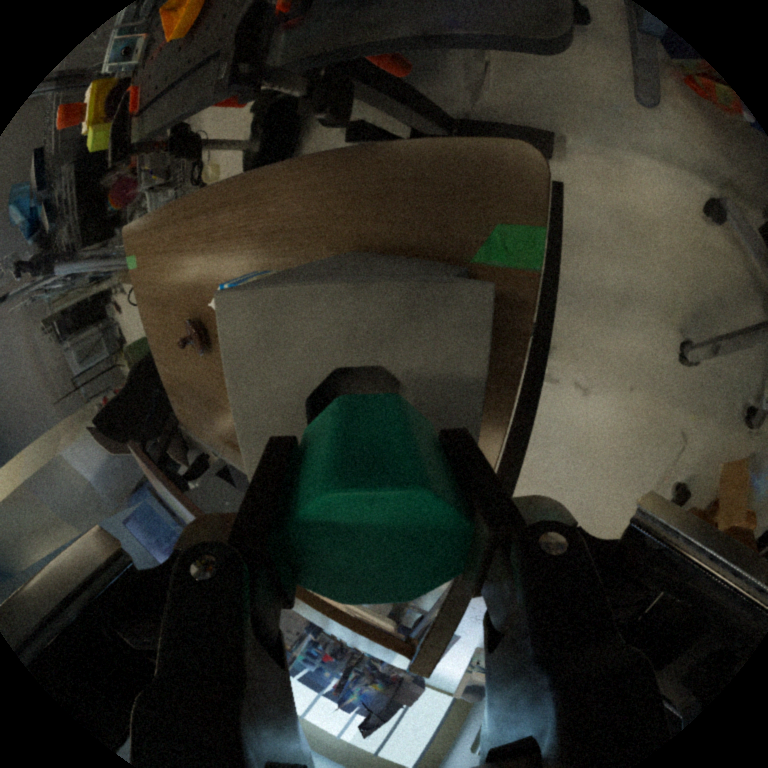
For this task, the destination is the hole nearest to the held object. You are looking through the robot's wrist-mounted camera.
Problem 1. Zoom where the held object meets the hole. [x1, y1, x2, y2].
[210, 240, 590, 620]
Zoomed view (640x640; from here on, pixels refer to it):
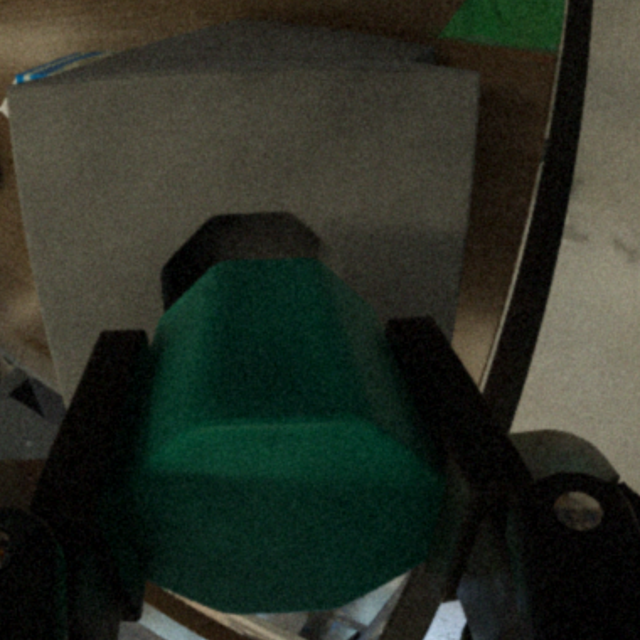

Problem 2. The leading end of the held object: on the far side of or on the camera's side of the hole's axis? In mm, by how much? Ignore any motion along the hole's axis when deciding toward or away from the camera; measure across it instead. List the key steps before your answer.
Leading end at (268, 356), hole at (252, 297)
Gap along the axis ≈ 28.7 mm
Pushed straight in, it lands at (252, 284)
Its miss has a component of 12.3 px towards the camera
Scale that way ≈ 4.0 px/mm
Offset = 12.3 / 4.0 = 3.1 mm
Answer: 3.1 mm to the camera's side
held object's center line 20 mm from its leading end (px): (273, 430)
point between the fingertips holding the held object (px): (272, 375)
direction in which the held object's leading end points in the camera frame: [-0.08, -0.35, 0.93]
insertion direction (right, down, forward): [-0.16, -0.36, 0.92]
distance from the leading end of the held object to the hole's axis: 3.1 mm
